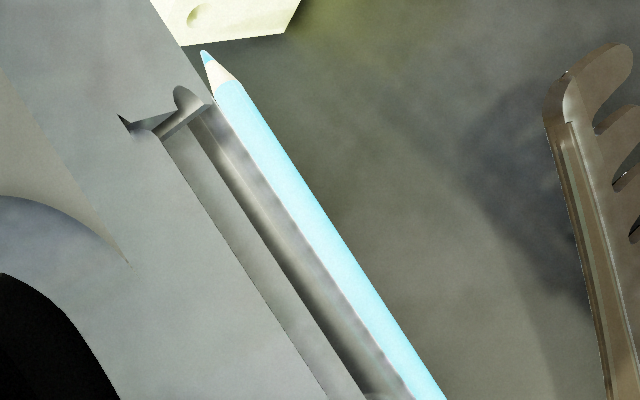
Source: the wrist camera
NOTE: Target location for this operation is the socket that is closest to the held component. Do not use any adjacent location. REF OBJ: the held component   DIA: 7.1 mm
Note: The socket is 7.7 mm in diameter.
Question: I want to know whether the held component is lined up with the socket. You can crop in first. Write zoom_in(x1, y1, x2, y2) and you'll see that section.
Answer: zoom_in(120, 0, 290, 170)
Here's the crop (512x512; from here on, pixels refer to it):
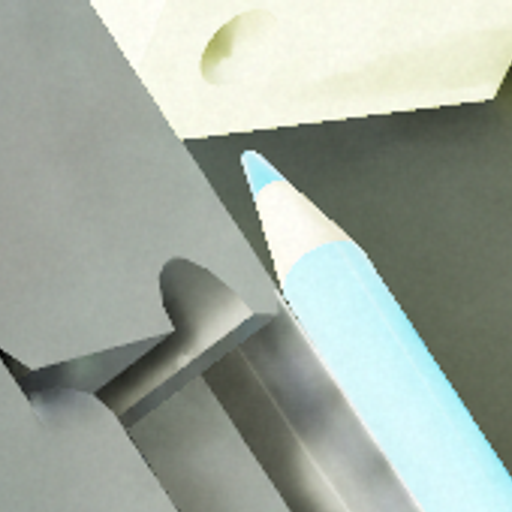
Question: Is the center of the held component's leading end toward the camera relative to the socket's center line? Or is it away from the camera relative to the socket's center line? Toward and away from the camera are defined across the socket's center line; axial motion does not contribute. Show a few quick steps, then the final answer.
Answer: Leading end at x=247, y=154, socket at x=239, y=47
Gap along the axis ≈ 5.9 mm
Pushed straight in, it lands at x=205, y=107
Its miss has a component of 21.1 px away from the camera
Scale that way ≈ 7.0 px/mm
Offset = 21.1 / 7.0 = 3.0 mm
Answer: Away
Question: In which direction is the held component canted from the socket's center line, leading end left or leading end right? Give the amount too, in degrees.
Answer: 7 degrees right
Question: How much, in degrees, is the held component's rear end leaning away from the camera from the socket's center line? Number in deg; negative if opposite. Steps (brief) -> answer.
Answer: If it were straight, the held component would be seen about 58° from end-on
It's seen about 48° from end-on
Its rear end leans 58 - 48 = 10° toward the camera, so its leading end points away from the camera
Answer: -10
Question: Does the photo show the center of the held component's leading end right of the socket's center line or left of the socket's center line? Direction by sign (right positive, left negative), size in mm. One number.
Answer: -5.3
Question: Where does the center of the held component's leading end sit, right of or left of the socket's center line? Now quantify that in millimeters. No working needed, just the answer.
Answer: 5.3 mm left
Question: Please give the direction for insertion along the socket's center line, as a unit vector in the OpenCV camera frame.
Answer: [-0.63, -0.71, 0.30]
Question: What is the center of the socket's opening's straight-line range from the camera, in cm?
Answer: 19.2 cm
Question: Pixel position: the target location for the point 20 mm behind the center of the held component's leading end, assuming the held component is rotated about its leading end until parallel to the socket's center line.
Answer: x=396, y=319
